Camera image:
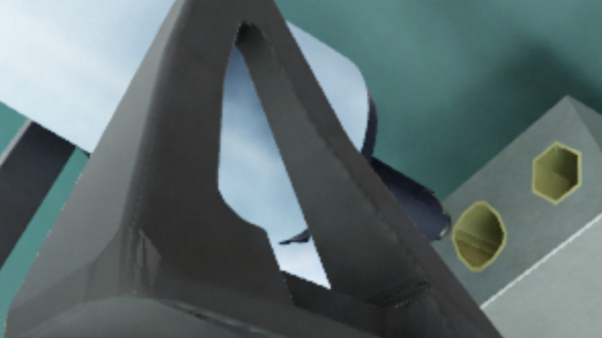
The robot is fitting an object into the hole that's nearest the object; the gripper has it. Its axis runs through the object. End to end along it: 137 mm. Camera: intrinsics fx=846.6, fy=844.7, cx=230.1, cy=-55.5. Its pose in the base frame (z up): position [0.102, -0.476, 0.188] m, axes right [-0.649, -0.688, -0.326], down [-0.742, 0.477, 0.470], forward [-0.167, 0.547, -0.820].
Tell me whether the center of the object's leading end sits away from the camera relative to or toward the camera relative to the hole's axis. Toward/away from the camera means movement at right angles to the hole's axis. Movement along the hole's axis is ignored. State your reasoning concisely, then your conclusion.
Leading end at (445, 228), hole at (478, 235)
Gap along the axis ≈ 11.7 mm
Pushed straight in, it lands at (481, 245)
Its miss has a component of 6.5 px toward the camera
Scale that way ≈ 3.42 px/mm
Offset = 6.5 / 3.42 = 1.9 mm
Final answer: toward
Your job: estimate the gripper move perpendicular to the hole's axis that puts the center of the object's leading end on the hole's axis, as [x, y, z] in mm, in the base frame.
[0.9, 0.5, -2.3]
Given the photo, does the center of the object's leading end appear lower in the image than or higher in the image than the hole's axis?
lower
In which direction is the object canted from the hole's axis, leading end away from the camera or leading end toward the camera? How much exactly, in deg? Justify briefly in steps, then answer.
If it were straight, the object would be seen about 46° from end-on
It's seen about 46° from end-on
Its rear end leans 46 - 46 = 0°
Final answer: 0°
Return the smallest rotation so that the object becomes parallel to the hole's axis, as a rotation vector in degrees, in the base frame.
[-1, -3, 2]
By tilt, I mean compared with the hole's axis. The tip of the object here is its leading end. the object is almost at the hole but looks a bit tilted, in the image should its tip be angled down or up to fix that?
its tip should be angled up.
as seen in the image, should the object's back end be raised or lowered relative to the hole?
it should be lowered.
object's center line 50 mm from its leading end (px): (276, 133)
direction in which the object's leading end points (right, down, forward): [0.77, 0.51, 0.39]
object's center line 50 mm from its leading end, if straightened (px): (268, 149)
